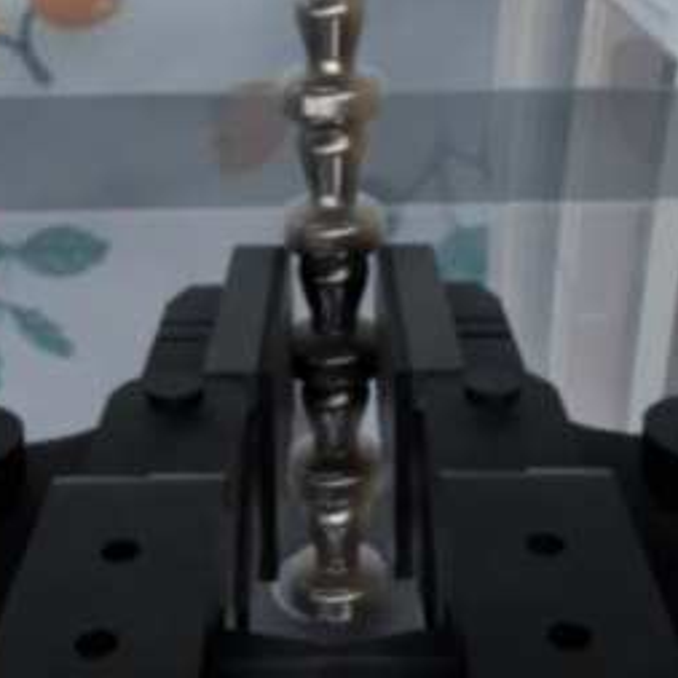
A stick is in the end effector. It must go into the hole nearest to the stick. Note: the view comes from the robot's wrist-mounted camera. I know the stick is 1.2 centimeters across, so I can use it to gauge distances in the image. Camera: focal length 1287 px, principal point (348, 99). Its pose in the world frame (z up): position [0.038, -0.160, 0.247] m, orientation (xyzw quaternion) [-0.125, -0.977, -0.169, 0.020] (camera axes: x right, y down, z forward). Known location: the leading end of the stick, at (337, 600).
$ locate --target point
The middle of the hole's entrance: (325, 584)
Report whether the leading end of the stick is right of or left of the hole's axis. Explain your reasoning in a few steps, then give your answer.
Leading end at (337, 600), hole at (325, 584)
Gap along the axis ≈ 1.8 mm
Pushed straight in, it lands at (338, 612)
Its miss has a component of 11.8 px right
Scale that way ≈ 7.79 px/mm
Offset = 11.8 / 7.79 = 1.5 mm
=> Right
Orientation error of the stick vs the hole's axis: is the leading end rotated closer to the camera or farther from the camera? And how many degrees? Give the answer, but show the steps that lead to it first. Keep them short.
Leading end at (337, 600)
50 mm back along its center line: (333, 225)
If it were straight, that would be at (334, 239)
The difference has a component of 15.9 px farther from the camera
At about 3.7 px/mm, that's 15.9 / 3.7 = 4.3 mm
Its rear end leans asin(4.3 / 50) = 5° that way, so its leading end points closer to the camera
=> Closer, 5°
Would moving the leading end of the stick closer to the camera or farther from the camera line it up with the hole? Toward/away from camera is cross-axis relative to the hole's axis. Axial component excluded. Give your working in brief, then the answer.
Leading end at (337, 600), hole at (325, 584)
Gap along the axis ≈ 1.8 mm
Pushed straight in, it lands at (338, 612)
Its miss has a component of 28.3 px closer to the camera
Scale that way ≈ 5.4 px/mm
Offset = 28.3 / 5.4 = 5.2 mm
=> Farther
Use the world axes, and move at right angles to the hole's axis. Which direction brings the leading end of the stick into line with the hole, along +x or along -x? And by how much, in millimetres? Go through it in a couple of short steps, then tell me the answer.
Move right ≈ -1.5 mm, along [-0.97, 0.23, 0.06]
Move farther from the camera ≈ 5.2 mm, along [-0.06, 0.01, -1.00]
x: -1.5 × -0.97 + 5.2 × -0.06 = 1.1 mm
=> +x, 1.1 mm
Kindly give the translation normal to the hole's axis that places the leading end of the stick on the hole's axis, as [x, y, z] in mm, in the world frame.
[1.2, -0.3, -5.3]
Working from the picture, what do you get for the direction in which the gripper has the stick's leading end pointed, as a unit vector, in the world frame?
[0.24, 0.97, 0.09]
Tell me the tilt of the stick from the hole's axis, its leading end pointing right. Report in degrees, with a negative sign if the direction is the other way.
0
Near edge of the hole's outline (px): (326, 618)
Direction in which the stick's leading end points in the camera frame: [0.01, 0.97, 0.24]
